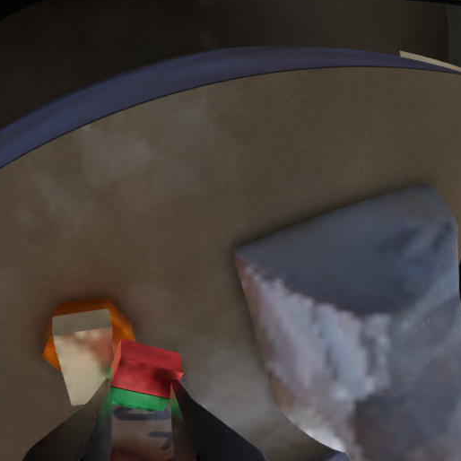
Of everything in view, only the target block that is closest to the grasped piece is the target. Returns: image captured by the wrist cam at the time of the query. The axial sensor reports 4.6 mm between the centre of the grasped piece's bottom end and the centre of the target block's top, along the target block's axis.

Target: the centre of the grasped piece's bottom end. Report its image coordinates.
[142, 366]
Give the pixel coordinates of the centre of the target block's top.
[88, 371]
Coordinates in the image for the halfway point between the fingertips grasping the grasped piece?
[143, 388]
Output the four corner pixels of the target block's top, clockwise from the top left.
[51, 335], [112, 326], [119, 399], [71, 407]
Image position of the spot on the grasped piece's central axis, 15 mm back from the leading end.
[143, 385]
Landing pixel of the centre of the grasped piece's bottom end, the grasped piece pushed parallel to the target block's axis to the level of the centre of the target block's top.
[140, 359]
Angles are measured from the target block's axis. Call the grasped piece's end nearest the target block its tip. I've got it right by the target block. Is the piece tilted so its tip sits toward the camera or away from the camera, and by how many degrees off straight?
Tip away from the camera, 10°
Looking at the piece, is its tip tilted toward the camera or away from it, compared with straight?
away
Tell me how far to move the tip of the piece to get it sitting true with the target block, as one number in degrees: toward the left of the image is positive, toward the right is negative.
8°
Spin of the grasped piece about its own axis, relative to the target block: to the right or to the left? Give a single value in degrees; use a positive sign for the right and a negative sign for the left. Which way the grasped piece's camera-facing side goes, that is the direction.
20
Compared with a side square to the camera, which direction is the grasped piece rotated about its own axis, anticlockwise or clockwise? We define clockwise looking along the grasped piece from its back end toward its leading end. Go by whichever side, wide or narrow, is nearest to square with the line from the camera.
Clockwise
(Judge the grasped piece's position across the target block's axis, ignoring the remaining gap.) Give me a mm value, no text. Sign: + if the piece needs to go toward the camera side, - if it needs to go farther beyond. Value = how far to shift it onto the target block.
-1.7
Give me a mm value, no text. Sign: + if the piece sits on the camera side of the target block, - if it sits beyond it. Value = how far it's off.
1.7
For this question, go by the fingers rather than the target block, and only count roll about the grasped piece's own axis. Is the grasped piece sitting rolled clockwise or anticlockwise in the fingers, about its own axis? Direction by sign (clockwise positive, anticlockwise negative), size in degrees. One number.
20
